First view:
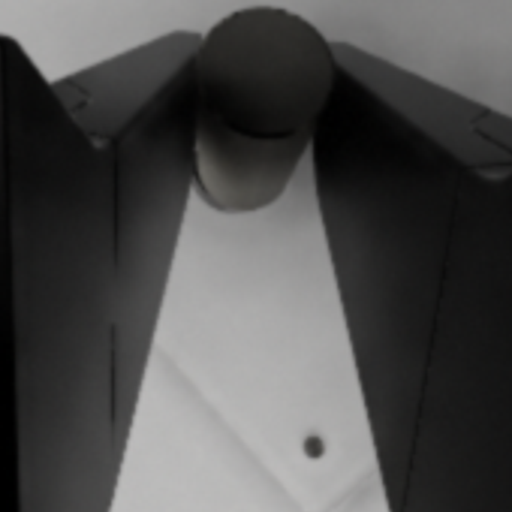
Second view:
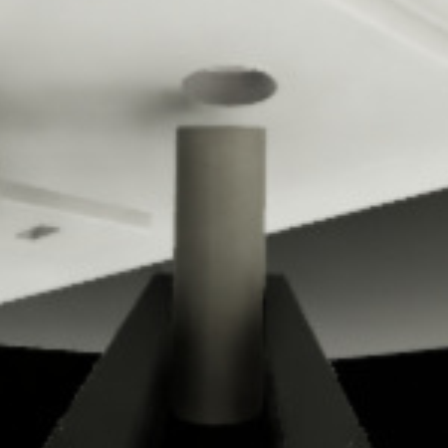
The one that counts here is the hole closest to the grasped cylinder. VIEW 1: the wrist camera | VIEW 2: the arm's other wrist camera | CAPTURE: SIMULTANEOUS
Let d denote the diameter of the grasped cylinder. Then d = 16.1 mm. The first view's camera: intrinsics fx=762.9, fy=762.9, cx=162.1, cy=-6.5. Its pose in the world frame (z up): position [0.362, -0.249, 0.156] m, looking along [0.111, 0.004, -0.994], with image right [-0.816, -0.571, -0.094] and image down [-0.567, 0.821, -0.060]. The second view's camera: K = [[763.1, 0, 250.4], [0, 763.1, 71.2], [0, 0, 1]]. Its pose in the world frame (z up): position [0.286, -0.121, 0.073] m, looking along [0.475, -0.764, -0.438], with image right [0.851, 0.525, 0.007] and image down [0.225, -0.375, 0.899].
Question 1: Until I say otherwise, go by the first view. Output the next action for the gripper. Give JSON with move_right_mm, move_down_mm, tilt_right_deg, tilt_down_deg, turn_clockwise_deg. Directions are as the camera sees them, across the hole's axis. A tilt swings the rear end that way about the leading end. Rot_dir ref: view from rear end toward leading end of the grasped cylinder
{"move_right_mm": -1.4, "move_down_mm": 1.5, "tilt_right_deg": -2, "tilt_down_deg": 21, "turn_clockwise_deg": 0}
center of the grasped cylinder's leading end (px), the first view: [244, 163]
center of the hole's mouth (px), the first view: [235, 165]
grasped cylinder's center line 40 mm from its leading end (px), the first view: [259, 93]
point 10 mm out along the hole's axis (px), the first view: [235, 175]
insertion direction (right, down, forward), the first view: [0.09, 0.06, 0.99]
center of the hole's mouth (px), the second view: [228, 87]
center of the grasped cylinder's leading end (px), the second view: [221, 126]
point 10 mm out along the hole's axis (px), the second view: [228, 139]
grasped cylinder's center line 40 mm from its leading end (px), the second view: [217, 355]
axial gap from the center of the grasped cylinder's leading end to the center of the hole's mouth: 6.9 mm
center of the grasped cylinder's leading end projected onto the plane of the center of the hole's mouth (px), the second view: [221, 91]
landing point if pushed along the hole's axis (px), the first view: [243, 157]
